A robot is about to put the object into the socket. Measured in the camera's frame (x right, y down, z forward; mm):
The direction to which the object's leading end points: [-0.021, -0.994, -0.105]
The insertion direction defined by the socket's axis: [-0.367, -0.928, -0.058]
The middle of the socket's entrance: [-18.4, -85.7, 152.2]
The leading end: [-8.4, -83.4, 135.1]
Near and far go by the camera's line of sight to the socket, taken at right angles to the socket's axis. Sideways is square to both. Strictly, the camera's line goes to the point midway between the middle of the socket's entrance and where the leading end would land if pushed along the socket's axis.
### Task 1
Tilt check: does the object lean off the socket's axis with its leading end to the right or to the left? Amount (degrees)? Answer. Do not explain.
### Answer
20° right

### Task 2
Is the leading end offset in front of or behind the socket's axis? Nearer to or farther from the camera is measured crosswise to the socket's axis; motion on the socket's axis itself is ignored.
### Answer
in front

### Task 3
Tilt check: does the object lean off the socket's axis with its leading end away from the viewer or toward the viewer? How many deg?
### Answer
0°

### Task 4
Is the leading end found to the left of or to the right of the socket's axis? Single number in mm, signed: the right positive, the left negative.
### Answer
+11
